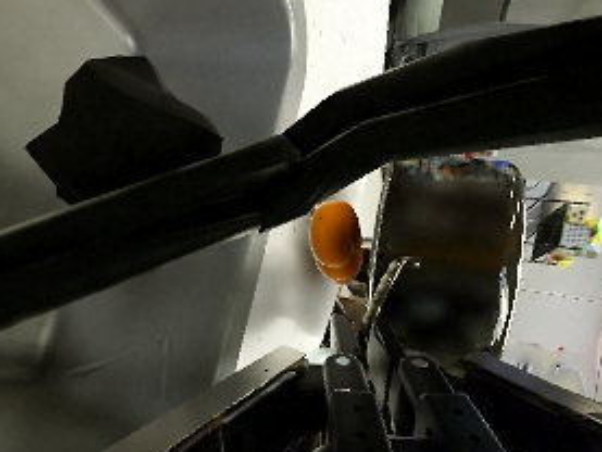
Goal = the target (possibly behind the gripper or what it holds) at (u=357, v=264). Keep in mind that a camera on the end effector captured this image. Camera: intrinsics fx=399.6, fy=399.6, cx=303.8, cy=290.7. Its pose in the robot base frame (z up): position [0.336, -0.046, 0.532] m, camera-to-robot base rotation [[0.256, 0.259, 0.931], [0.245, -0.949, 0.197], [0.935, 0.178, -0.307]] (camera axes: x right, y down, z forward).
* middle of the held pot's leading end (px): (388, 265)
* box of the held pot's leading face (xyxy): [363, 145, 405, 376]
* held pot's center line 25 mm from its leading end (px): (433, 269)
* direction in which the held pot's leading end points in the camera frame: [-0.94, -0.13, 0.32]
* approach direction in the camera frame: [-0.94, -0.18, 0.31]
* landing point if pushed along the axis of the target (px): (359, 260)
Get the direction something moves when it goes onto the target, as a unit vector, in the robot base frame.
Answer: [0.00, 0.00, -1.00]
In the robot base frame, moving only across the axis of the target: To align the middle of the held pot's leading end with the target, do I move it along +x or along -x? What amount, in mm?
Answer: Can't tell exactly from this view: somewhere between 13.0 mm -x and 3.0 mm +x. I'd look again from closer, or from another side.
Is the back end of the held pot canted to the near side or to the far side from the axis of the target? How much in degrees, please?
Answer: near side, 1°
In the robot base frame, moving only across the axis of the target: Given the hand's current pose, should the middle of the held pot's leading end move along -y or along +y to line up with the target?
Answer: -y
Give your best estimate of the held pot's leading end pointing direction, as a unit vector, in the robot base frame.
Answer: [0.03, -0.04, -1.00]
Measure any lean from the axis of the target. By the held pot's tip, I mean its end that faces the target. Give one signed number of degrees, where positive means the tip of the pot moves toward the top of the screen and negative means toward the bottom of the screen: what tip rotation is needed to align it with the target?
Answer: 3
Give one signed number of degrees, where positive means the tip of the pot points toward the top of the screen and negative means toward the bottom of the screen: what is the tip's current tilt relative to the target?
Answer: -3
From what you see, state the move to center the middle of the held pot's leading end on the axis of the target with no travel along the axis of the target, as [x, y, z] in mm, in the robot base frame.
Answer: [-1.8, -3.1, 0.0]
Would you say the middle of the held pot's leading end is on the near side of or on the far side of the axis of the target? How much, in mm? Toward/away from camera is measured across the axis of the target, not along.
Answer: Hard to tell from this view: somewhere between 8.0 mm to the near side and 20.0 mm to the far side. A closer look or another angle would help.
